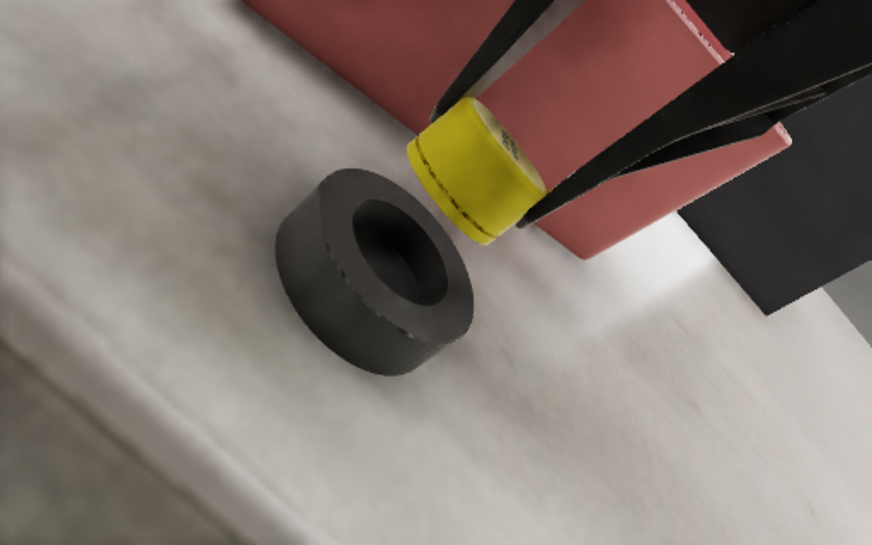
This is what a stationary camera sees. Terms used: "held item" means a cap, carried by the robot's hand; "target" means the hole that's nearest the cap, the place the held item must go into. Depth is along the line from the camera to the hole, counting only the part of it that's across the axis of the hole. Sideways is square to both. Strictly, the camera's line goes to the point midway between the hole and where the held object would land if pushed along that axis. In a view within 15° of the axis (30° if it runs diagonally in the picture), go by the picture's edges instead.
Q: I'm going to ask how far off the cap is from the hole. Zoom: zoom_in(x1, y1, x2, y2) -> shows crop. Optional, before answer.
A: zoom_in(200, 0, 550, 350)
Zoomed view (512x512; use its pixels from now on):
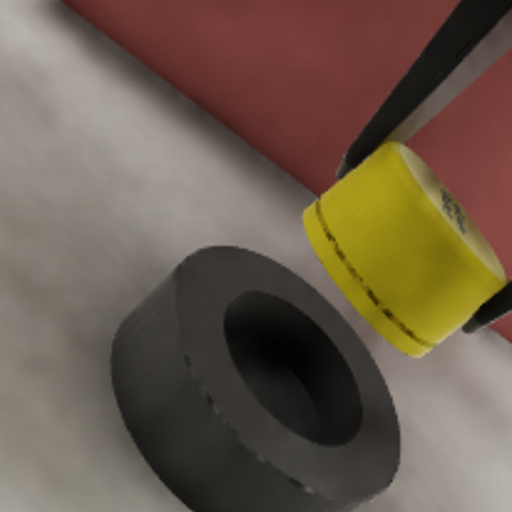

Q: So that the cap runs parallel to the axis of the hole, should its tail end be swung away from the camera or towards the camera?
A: Towards

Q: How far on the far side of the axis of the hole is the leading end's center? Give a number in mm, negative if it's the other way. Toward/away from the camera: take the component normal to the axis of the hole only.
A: -6

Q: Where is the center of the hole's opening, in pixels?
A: (296,366)

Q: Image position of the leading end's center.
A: (364,283)

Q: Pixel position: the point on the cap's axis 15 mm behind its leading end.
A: (432,228)

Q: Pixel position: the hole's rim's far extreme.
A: (329,338)

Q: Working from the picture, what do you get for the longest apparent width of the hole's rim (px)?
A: 185 px

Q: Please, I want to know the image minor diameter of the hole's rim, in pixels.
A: 95 px

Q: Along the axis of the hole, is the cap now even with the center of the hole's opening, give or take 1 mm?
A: No

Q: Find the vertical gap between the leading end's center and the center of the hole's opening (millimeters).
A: 25 mm

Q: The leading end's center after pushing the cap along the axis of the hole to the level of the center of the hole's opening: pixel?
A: (270,362)
